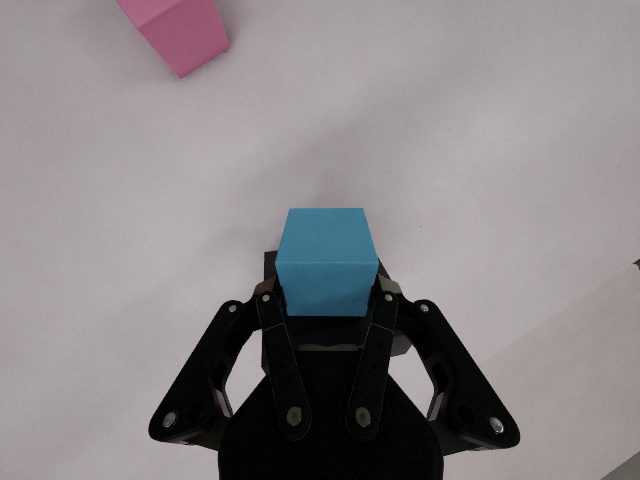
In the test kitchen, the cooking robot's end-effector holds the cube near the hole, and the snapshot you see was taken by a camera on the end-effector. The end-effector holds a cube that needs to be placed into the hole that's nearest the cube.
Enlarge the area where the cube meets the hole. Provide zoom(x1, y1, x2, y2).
zoom(230, 210, 410, 390)
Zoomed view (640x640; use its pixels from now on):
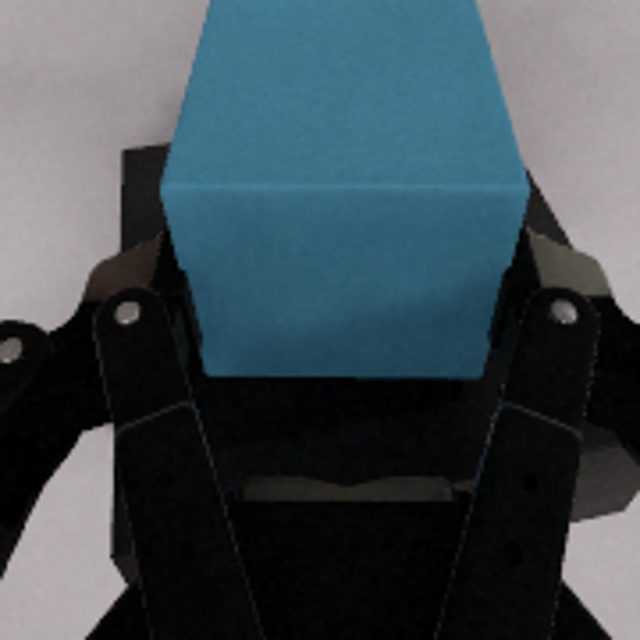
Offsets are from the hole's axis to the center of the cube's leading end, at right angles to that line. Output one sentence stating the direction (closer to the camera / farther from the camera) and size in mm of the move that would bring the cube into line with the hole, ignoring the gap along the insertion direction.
Move it 7 mm closer to the camera.
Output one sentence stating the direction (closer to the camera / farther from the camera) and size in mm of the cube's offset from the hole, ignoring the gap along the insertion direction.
The cube is 7 mm farther from the camera.
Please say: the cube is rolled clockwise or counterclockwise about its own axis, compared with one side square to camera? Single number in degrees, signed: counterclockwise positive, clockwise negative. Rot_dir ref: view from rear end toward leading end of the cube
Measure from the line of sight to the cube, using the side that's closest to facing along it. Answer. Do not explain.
0
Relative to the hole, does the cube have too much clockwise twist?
Yes.
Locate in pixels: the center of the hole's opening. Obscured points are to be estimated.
(298, 300)
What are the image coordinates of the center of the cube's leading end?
(342, 264)
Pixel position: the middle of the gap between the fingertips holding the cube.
(341, 159)
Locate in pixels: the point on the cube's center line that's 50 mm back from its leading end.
(342, 112)
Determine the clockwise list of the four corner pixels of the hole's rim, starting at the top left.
(165, 221), (388, 186), (466, 399), (173, 459)
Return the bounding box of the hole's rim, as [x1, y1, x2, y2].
[165, 186, 466, 459]
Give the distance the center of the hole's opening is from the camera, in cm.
17.7 cm
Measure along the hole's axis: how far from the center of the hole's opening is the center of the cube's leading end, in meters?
0.006 m
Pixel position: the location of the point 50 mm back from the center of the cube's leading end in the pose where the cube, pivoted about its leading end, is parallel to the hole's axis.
(345, 113)
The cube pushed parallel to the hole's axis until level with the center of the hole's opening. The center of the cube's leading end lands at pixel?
(342, 277)
